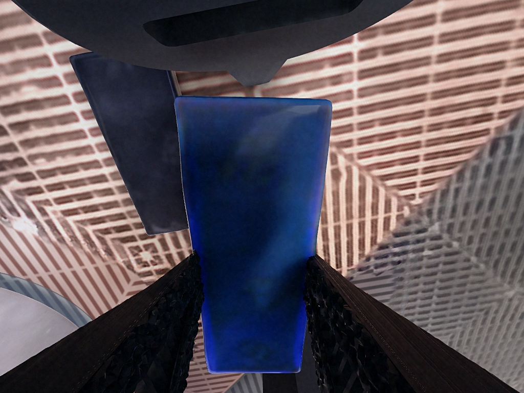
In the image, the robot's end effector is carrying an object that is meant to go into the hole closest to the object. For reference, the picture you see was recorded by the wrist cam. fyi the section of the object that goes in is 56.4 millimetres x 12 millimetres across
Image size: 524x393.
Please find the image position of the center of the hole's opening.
[257, 17]
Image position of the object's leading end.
[254, 97]
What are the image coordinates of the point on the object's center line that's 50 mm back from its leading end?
[253, 223]
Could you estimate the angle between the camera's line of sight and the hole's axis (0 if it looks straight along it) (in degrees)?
68 degrees
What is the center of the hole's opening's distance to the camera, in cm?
7.5 cm
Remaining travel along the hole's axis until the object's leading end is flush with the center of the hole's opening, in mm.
19 mm
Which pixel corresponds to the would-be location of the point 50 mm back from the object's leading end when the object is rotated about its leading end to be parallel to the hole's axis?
[273, 220]
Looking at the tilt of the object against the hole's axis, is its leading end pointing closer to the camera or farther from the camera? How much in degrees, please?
Farther, 2 degrees
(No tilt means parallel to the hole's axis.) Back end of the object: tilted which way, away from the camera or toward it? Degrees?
Toward the camera, 2°
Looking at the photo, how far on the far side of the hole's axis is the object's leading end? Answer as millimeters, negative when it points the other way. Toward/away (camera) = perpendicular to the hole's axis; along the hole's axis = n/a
8
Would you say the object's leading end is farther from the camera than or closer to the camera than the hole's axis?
Farther
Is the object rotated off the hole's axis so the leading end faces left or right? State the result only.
Right
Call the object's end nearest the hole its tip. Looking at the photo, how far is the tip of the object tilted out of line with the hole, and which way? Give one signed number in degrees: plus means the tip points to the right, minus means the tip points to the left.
10°
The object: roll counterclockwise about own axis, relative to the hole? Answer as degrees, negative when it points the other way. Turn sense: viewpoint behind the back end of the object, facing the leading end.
0
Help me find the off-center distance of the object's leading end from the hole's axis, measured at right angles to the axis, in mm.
9 mm
